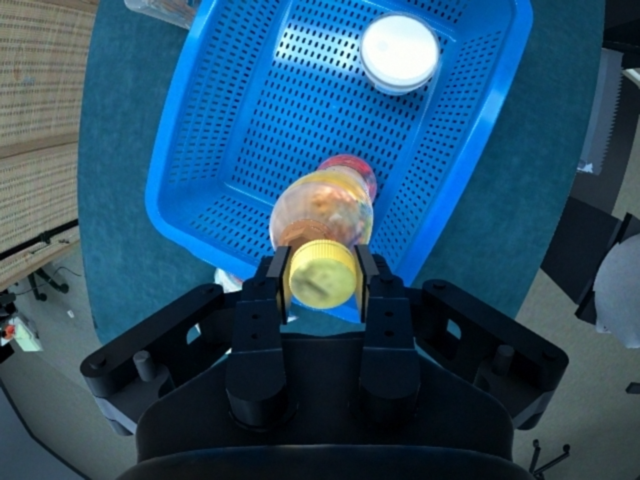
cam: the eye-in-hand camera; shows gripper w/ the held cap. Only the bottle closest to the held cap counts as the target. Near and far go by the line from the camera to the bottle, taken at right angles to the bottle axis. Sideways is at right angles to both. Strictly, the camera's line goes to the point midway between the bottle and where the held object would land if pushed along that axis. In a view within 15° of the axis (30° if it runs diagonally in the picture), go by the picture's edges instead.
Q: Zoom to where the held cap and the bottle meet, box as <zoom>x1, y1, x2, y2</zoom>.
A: <zoom>240, 150, 410, 320</zoom>
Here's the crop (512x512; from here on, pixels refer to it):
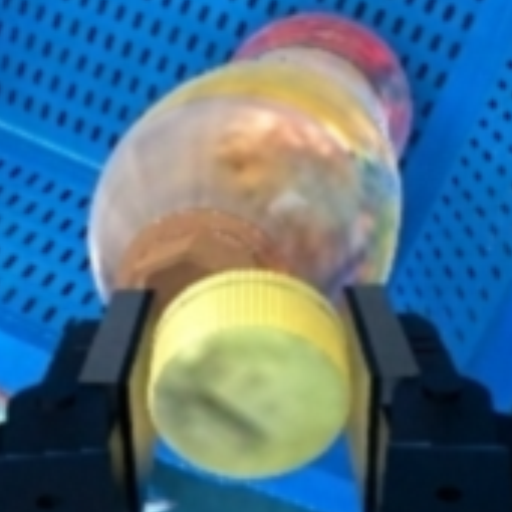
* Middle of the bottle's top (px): (188, 324)
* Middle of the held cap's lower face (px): (250, 352)
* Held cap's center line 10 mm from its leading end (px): (250, 391)
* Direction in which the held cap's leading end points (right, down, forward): [-0.01, -0.50, 0.86]
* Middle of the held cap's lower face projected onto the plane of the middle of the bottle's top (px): (255, 338)
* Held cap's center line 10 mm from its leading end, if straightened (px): (239, 380)
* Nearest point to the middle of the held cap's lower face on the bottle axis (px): (181, 338)

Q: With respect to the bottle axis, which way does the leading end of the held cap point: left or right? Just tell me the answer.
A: Left

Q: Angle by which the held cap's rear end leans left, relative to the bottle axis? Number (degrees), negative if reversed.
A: -12.5
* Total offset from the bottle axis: 11 mm
